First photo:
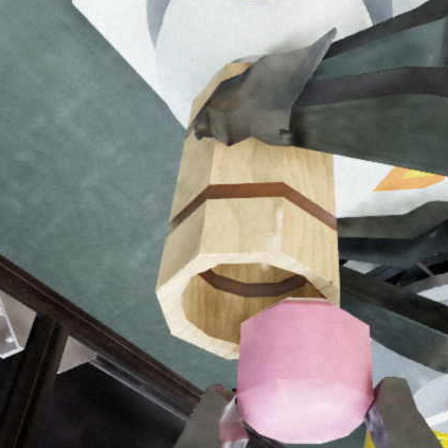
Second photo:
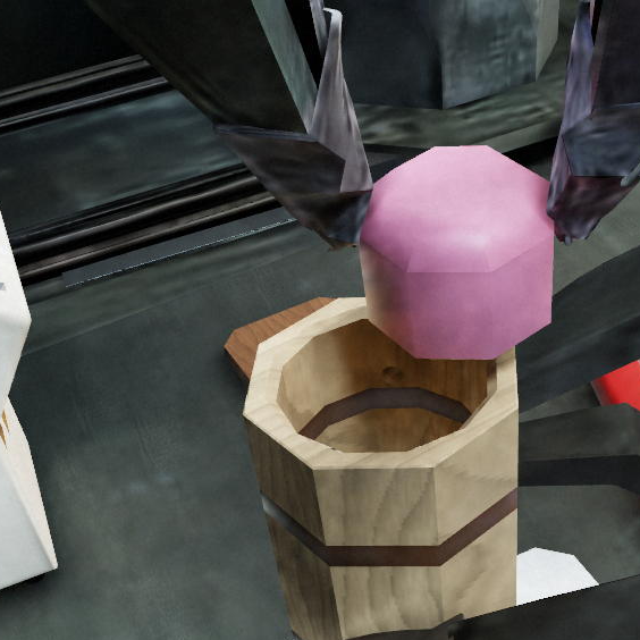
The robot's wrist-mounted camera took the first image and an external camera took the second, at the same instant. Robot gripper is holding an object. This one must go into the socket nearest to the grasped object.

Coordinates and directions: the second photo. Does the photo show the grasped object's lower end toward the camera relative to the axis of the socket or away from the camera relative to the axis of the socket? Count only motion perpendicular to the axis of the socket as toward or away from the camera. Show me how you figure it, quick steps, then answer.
The second photo: leading end at [462, 318], socket at [380, 374]
The first photo: leading end at [304, 319], socket at [250, 312]
Let g be the gap along the axis, d the offset away from the second photo's camera, and s the offset to the right in the second photo
s ≈ 13.3 mm
In the second photo it looks 7.4 mm out along the axis: 0.78 g + 0.63 d - 0.03 s = 7.4
In the first photo it looks 0.8 mm out along the axis: 0.81 g - 0.58 d - 0.13 s = 0.8
Solving: g = 6.4 mm, d = 4.5 mm
=> away
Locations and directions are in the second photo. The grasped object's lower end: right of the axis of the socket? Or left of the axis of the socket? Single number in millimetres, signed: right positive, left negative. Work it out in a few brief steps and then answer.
Leading end at [462, 318], socket at [380, 374]
Gap along the axis ≈ 6.3 mm
Pushed straight in, it lands at [463, 350]
Its miss has a component of 84.4 px right
Scale that way ≈ 6.34 px/mm
Offset = 84.4 / 6.34 = 13.3 mm
=> 13.3
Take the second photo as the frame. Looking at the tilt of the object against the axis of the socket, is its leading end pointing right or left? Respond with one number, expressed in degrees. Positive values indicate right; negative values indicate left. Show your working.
Leading end at [462, 318]
20 mm back along its center line: [456, 213]
If it were straight, that would be at [458, 204]
The difference has a component of 2.9 px left
At about 7.1 px/mm, that's 2.9 / 7.1 = 0.4 mm
Its back end leans asin(0.4 / 20) = 1° that way, so its leading end points right
=> 1
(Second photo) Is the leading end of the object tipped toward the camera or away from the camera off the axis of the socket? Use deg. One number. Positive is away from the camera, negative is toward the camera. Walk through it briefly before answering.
Leading end at [462, 318]
20 mm back along its center line: [456, 213]
If it were straight, that would be at [458, 204]
The difference has a component of 7.4 px toward the camera
At about 3.64 px/mm, that's 7.4 / 3.64 = 2.0 mm
Its back end leans asin(2.0 / 20) = 6° that way, so its leading end points away from the camera
=> 6
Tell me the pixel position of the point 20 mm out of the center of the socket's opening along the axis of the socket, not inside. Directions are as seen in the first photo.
[245, 387]
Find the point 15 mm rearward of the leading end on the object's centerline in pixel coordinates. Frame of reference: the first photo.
[304, 381]
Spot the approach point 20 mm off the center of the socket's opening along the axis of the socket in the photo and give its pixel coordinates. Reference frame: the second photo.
[369, 267]
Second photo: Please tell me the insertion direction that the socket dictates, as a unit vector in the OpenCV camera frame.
[0.11, 0.74, 0.67]
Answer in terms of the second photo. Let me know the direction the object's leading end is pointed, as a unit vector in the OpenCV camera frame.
[0.13, 0.66, 0.74]
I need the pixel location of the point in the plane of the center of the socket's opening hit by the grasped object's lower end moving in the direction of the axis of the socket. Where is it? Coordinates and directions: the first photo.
[304, 296]
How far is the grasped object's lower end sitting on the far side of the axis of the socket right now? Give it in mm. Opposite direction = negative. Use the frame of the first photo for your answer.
-6.7
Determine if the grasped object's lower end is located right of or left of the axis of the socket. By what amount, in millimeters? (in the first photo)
12.4 mm right
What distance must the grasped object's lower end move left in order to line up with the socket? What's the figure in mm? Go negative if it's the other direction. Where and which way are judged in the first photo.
12.4
